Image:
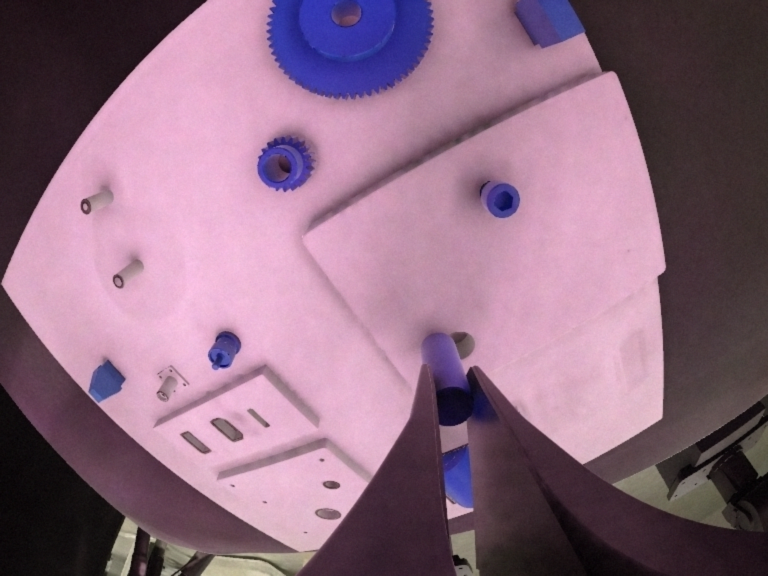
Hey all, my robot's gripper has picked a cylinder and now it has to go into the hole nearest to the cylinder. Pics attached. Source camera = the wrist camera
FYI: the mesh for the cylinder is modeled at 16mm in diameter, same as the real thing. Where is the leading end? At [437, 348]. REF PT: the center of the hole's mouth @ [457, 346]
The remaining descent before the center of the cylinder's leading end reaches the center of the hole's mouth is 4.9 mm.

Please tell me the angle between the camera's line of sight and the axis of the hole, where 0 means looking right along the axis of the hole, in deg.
38.3°

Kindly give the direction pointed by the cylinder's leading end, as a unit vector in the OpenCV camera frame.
[0.05, -0.24, 0.97]

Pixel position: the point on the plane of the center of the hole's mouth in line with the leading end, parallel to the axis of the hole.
[436, 342]

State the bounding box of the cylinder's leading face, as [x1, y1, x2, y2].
[420, 332, 455, 364]

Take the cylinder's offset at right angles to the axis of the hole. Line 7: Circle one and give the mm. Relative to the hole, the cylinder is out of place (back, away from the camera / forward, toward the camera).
Forward, toward the camera, 6 mm

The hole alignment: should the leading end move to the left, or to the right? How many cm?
Right, 0.9 cm

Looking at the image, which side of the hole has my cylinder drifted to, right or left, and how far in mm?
Left, 9 mm

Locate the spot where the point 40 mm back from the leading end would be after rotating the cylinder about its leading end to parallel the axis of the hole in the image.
[452, 412]

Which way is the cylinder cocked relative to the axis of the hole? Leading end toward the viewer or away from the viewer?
Away
